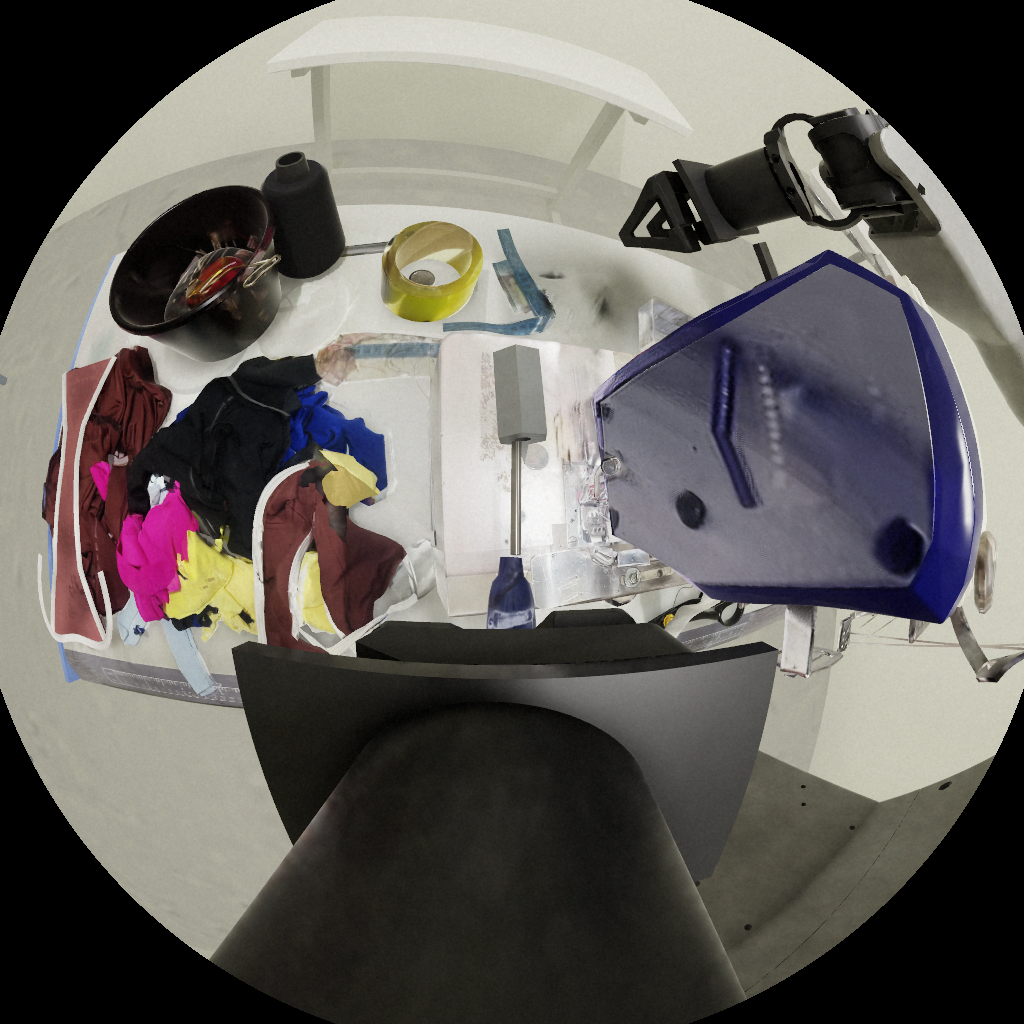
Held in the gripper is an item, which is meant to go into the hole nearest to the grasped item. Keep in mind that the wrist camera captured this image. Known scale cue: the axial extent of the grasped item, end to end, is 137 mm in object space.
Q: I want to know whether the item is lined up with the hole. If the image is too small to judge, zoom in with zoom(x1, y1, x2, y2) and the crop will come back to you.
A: zoom(480, 390, 580, 490)
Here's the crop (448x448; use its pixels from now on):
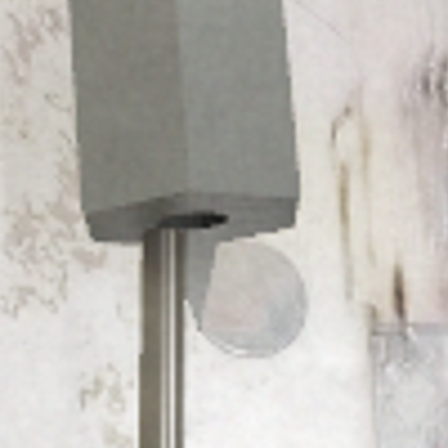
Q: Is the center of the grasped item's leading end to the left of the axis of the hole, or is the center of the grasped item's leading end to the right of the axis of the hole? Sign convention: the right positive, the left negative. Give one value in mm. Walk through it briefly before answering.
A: Leading end at (163, 232), hole at (192, 221)
Gap along the axis ≈ 0.5 mm
Pushed straight in, it lands at (163, 228)
Its miss has a component of 29.5 px to the left
Scale that way ≈ 9.72 px/mm
Offset = 29.5 / 9.72 = 3.0 mm
So: -3.0
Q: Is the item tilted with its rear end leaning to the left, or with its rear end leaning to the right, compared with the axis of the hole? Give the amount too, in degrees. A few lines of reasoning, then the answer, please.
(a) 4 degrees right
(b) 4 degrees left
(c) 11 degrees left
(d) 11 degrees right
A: Leading end at (163, 232)
20 mm back along its center line: (164, 420)
If it were straight, that would be at (177, 423)
The difference has a component of 12.5 px to the left
At about 9.89 px/mm, that's 12.5 / 9.89 = 1.3 mm
Its rear end leans asin(1.3 / 20) = 4° that way, so its leading end points to the right
So: b
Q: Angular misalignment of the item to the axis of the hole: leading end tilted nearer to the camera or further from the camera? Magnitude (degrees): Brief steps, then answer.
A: If it were straight, the item would be seen about 76° from end-on
It's seen about 71° from end-on
Its rear end leans 76 - 71 = 5° nearer to the camera, so its leading end points further from the camera
So: 5 degrees further
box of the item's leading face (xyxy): [140, 225, 186, 240]
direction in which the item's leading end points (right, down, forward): [0.00, -0.99, 0.15]
